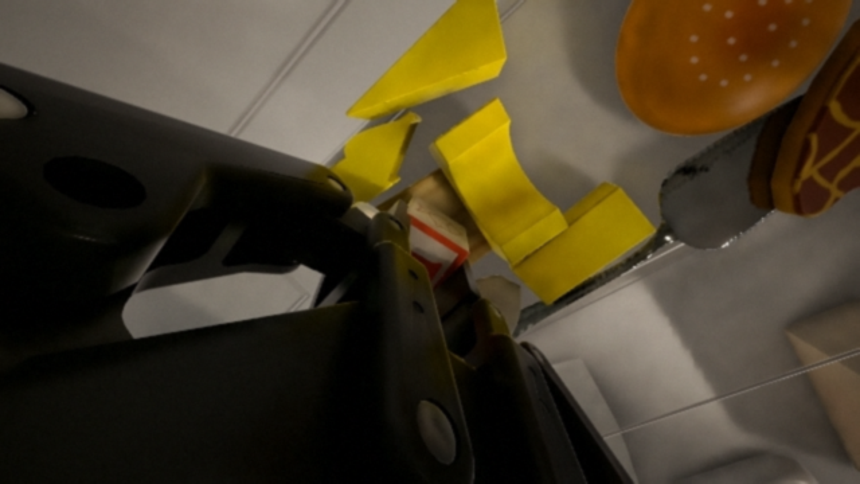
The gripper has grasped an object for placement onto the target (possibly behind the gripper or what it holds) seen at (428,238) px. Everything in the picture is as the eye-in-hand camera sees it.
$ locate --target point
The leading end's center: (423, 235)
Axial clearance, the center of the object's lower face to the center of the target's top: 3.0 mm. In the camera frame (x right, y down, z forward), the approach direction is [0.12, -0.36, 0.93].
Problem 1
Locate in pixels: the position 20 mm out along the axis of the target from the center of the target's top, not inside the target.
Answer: (423, 253)
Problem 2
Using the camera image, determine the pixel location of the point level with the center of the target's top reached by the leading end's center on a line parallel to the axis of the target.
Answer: (424, 233)
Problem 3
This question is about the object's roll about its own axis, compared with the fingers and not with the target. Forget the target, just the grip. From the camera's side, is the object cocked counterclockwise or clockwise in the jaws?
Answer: counterclockwise
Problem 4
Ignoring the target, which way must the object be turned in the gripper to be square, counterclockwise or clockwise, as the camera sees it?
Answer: It must be turned clockwise in the gripper.
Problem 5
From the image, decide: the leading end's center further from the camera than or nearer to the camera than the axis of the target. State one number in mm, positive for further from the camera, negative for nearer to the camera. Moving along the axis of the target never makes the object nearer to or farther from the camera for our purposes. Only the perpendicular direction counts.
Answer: -1.9
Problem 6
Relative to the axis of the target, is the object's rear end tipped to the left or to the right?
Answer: Right
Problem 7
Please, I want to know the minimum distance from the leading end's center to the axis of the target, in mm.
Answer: 3.5 mm
